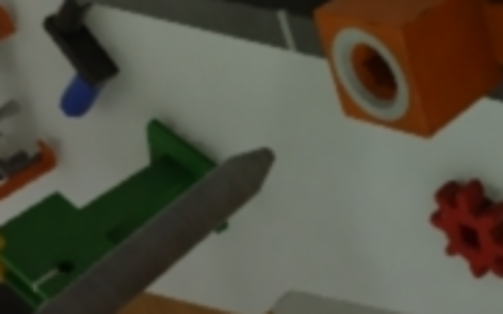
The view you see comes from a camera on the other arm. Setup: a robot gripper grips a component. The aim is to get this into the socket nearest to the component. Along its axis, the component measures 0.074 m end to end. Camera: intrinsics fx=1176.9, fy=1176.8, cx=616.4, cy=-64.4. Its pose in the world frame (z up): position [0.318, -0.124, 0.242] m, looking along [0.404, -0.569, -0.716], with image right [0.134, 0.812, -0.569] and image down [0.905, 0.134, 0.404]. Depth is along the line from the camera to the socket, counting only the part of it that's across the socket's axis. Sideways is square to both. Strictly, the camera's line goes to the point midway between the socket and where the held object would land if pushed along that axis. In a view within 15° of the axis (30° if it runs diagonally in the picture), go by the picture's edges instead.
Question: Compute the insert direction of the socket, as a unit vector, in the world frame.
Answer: [0.00, 0.00, -1.00]
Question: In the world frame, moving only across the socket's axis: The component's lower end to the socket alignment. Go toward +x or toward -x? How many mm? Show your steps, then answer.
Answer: Move toward the bottom of the picture ≈ -1.1 mm, along [0.83, 0.56, 0.00]
Move away from the viewer ≈ 0.1 mm, along [0.56, -0.83, 0.00]
x: -1.1 × 0.83 + 0.1 × 0.56 = -0.9 mm
Answer: 0.9 mm -x
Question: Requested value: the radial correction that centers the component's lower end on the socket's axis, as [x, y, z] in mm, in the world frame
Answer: [-0.9, -0.7, 0.0]
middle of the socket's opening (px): (369, 75)
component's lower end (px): (270, 152)
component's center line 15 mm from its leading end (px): (181, 226)
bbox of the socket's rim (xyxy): [344, 43, 395, 106]
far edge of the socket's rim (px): (353, 86)
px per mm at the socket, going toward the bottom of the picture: 7.0
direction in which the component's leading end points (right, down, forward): [0.51, -0.46, 0.73]
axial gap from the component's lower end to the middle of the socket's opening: 19.0 mm
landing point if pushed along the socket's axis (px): (374, 81)
